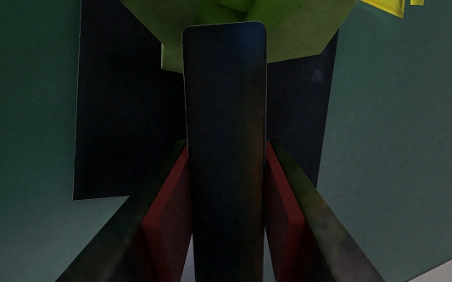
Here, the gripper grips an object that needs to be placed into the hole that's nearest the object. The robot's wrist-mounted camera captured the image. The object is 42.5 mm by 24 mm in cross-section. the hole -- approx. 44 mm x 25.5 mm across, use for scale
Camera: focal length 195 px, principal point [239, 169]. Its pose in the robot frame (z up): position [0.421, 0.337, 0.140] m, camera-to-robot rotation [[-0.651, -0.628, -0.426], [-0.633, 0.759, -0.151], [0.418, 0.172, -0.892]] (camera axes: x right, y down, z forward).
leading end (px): [233, 52]
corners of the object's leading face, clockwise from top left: [179, 22], [266, 15], [264, 69], [215, 71]
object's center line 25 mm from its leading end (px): [234, 122]
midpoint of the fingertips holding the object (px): [229, 169]
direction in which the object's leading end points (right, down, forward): [-0.01, -0.98, -0.17]
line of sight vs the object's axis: 69°
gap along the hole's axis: 7.0 mm
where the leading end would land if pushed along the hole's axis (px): [234, 31]
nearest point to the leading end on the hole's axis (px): [233, 47]
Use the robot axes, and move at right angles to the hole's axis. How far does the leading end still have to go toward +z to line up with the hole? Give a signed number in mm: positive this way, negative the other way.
3.8
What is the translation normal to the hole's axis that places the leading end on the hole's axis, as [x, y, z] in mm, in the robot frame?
[1.2, 1.0, 3.8]
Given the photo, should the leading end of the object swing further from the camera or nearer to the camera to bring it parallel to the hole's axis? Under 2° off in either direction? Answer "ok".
ok
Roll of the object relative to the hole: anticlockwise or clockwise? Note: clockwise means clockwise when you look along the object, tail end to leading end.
anticlockwise
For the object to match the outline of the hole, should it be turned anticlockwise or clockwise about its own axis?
clockwise
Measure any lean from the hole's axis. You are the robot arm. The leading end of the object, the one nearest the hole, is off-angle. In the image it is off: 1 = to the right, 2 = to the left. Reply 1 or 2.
2
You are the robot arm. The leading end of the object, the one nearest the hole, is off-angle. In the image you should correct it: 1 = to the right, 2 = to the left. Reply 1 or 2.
1
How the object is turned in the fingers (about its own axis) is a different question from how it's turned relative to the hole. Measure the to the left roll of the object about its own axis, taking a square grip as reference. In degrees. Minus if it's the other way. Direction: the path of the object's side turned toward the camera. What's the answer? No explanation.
8
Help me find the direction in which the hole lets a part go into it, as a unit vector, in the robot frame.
[0.63, -0.78, 0.00]
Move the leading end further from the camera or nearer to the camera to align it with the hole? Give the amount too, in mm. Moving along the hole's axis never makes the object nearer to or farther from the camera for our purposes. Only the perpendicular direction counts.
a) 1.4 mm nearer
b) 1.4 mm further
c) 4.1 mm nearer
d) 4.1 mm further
c
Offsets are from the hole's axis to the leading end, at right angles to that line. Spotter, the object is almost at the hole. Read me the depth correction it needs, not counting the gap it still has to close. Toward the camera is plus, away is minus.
+4.1 mm
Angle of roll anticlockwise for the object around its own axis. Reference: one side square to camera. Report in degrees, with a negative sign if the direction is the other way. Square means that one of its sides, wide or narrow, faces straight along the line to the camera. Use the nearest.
8
